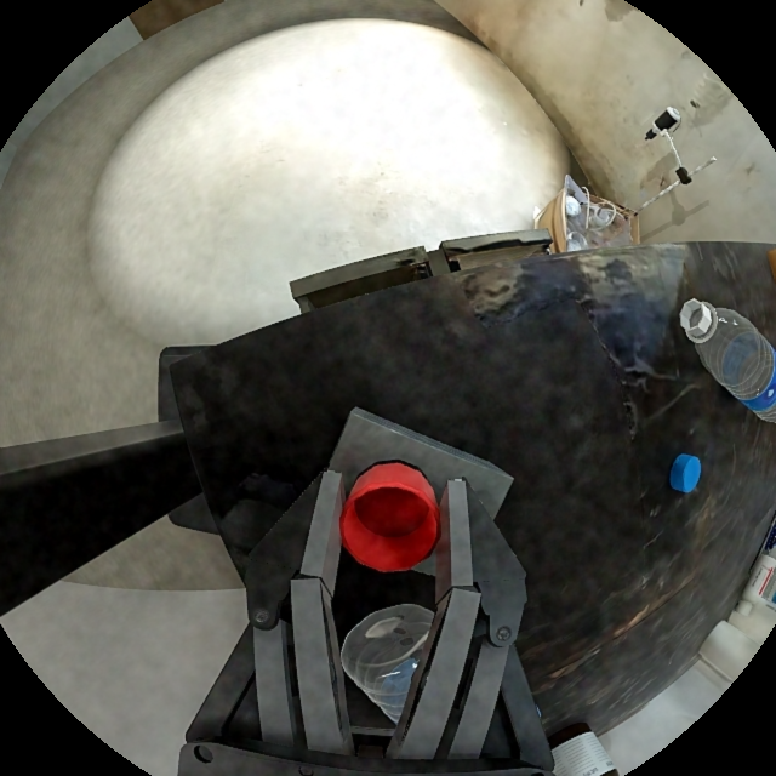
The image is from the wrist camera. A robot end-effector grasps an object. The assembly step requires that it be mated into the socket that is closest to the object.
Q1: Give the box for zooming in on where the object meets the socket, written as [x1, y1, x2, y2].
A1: [300, 410, 450, 560]
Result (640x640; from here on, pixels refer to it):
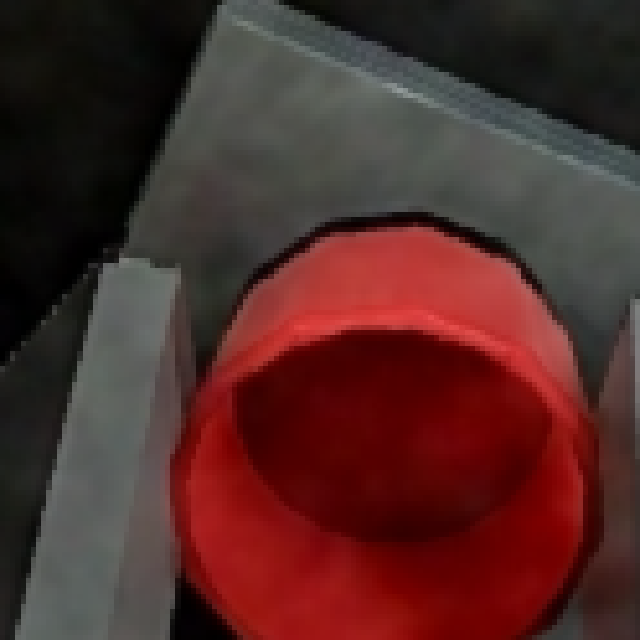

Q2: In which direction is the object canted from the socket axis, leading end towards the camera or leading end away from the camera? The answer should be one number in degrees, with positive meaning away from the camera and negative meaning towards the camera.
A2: 1.7

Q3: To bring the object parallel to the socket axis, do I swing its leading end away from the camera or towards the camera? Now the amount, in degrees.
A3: 1.7° towards

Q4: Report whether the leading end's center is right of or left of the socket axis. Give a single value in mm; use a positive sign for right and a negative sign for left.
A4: 0.0

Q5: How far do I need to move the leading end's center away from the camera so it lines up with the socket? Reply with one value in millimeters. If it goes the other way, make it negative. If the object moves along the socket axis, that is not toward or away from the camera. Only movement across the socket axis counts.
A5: 0.0

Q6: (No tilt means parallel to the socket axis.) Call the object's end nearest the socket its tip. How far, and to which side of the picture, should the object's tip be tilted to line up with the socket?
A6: 3.9° to the left

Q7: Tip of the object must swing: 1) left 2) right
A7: 1
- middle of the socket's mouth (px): [394, 383]
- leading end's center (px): [396, 394]
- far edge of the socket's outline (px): [414, 540]
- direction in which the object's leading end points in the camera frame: [0.04, 0.02, 1.00]
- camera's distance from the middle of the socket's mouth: 13.9 cm
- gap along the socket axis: 3.1 mm
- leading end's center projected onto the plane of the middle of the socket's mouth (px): [394, 383]
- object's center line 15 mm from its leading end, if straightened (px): [403, 452]
